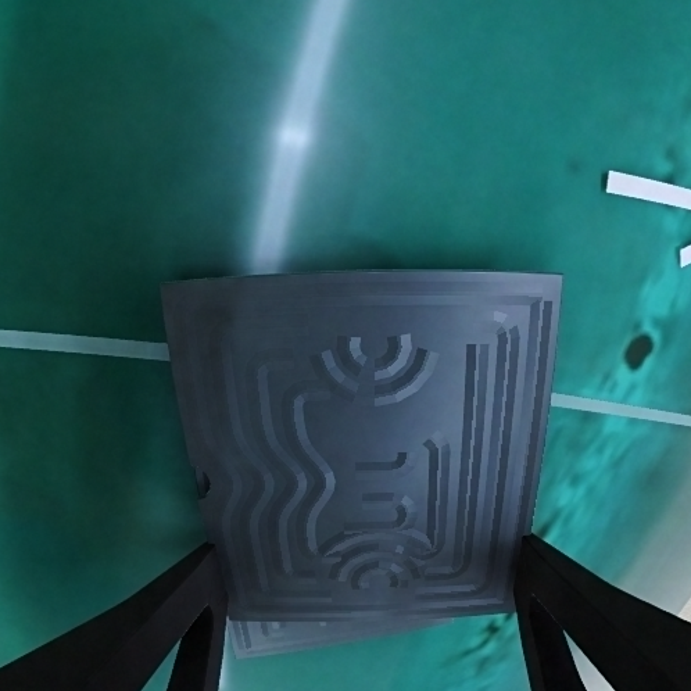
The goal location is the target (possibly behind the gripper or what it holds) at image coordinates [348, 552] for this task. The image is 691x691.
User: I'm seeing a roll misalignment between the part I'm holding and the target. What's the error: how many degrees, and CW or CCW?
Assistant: 3° CCW

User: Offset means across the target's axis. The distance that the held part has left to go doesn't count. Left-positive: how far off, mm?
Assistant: -9.6 mm

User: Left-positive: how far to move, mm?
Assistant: 9.6 mm

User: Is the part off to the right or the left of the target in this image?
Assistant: The right

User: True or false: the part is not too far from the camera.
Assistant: True

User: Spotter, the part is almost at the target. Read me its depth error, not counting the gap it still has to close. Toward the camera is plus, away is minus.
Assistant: +33.7 mm

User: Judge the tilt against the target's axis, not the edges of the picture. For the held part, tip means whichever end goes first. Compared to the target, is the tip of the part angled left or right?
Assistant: Right.

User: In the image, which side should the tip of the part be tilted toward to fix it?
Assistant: Left

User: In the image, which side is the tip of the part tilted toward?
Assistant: Right

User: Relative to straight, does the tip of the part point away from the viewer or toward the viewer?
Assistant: away

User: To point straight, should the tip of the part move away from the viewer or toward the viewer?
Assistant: toward

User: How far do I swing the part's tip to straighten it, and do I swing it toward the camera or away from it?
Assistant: 8°, toward the camera
